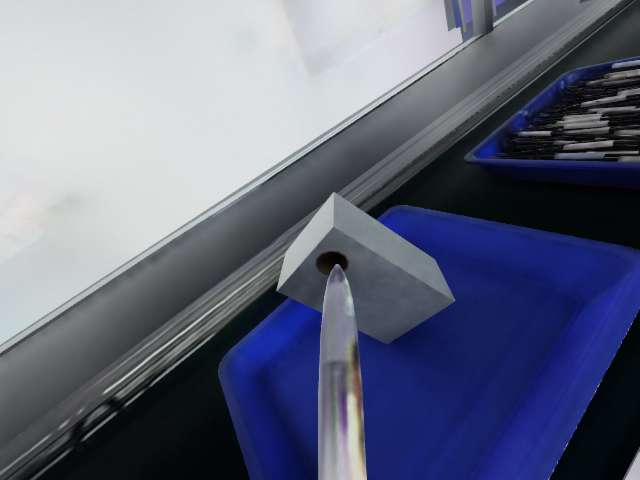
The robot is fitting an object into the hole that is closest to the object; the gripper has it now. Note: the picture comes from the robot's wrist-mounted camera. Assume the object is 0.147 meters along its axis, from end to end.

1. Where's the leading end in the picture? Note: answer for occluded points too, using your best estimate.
(337, 265)
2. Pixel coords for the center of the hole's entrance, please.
(332, 263)
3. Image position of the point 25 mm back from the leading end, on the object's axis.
(338, 298)
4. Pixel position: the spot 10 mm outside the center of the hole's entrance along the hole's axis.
(331, 276)
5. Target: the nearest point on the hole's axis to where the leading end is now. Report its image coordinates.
(332, 267)
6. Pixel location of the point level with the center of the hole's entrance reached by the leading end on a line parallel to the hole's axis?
(337, 261)
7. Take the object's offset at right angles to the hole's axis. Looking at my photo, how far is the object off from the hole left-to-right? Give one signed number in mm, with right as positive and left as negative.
+2.8 mm
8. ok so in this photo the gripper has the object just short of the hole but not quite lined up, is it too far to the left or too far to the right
too far to the right
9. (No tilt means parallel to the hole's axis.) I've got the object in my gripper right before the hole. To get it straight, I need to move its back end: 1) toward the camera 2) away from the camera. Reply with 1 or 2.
2
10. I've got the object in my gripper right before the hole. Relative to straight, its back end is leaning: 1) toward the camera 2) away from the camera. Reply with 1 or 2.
1
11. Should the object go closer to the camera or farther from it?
Farther
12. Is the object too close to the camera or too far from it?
Too close
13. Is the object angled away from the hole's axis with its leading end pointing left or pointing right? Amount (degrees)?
0 degrees
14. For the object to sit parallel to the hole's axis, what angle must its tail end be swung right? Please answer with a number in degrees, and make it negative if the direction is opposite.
0
